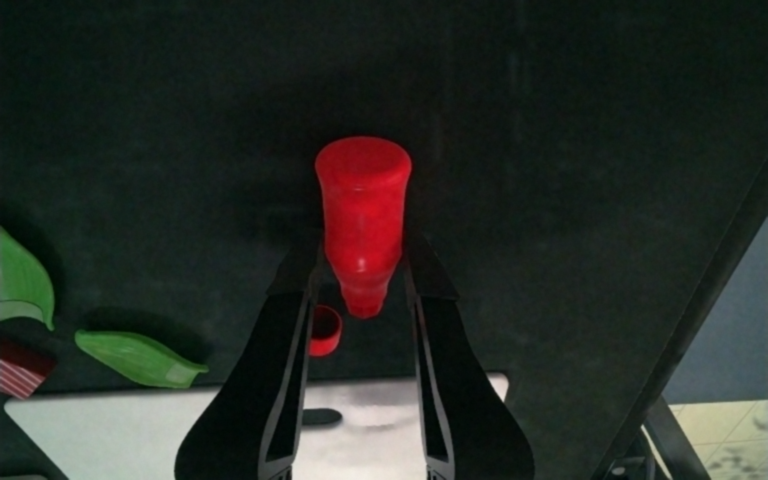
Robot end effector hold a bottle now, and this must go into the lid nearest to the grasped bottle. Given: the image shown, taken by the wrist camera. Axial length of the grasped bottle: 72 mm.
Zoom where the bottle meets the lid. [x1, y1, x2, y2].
[260, 220, 470, 430]
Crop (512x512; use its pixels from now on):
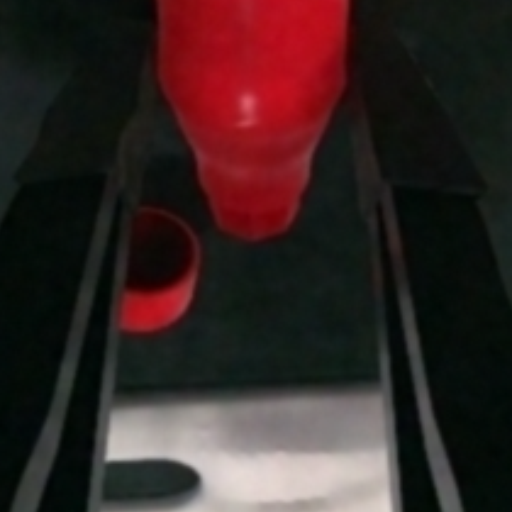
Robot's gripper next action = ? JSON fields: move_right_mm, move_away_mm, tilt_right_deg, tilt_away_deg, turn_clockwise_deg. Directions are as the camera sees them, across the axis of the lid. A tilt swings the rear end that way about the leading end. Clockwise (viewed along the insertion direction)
{"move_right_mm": -17.7, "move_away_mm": -2.1, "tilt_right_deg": 10, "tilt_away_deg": 1, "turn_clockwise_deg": 0}
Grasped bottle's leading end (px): (254, 205)
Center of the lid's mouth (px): (145, 249)
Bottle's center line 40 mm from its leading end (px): (253, 30)
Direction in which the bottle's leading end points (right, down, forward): [-0.03, 0.76, 0.65]
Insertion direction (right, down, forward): [-0.20, 0.75, 0.64]
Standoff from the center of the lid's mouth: 15.4 mm
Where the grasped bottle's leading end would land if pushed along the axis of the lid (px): (240, 258)
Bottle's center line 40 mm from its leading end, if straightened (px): (298, 34)
